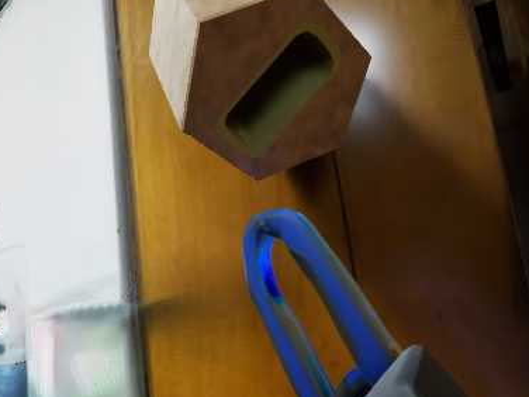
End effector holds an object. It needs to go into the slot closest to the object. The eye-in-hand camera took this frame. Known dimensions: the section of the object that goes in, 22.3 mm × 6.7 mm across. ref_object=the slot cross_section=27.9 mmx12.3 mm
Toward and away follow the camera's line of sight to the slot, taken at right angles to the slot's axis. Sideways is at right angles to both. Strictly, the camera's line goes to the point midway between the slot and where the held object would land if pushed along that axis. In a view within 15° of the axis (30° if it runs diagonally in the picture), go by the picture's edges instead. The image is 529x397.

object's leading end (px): (259, 219)
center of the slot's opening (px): (280, 93)
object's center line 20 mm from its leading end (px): (299, 289)
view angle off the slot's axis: 30 degrees
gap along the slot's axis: 10 mm
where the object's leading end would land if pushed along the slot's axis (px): (247, 195)
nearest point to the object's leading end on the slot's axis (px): (296, 113)
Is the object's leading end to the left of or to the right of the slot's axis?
left
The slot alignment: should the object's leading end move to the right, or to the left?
right
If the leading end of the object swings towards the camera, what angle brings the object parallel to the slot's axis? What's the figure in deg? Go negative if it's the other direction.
-18
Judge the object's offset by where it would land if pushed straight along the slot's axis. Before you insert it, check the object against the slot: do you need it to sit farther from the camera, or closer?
Closer
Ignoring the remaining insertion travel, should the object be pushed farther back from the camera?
No.
